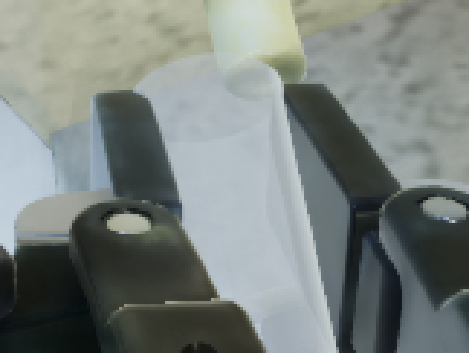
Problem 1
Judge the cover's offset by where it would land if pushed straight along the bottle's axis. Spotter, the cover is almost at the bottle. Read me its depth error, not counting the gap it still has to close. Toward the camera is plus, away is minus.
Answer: +4.4 mm

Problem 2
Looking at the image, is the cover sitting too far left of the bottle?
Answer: Yes
